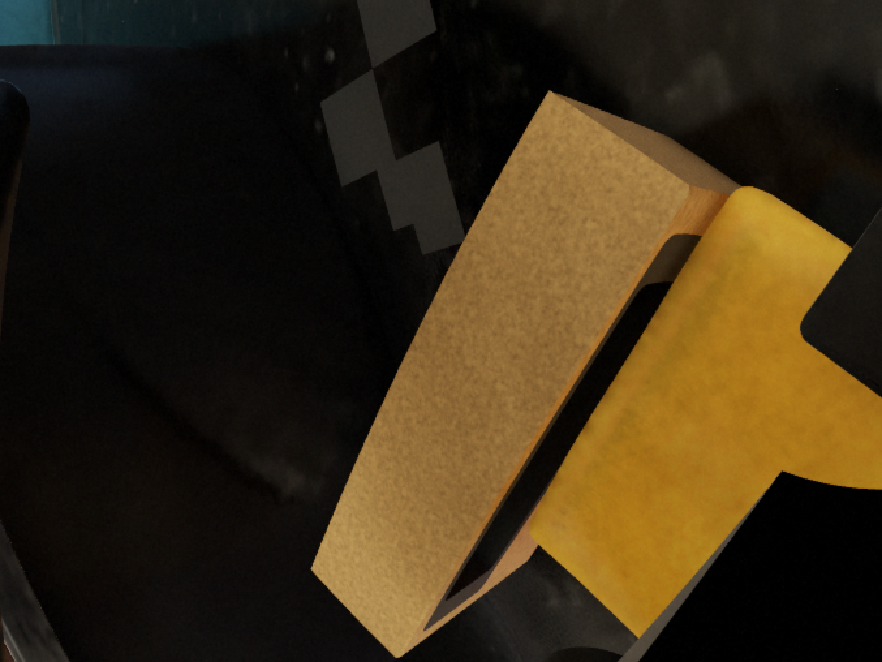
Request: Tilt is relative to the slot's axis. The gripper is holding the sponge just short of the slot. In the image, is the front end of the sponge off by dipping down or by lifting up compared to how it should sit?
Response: up
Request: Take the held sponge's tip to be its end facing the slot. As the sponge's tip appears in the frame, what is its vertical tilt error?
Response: Tip tilted up
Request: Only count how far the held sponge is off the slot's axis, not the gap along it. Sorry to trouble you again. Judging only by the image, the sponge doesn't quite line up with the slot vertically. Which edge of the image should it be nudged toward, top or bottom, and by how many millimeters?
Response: Bottom, 23 mm
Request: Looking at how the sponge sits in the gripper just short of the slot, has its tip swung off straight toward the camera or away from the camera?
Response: Its tip has swung 10° away from the camera.
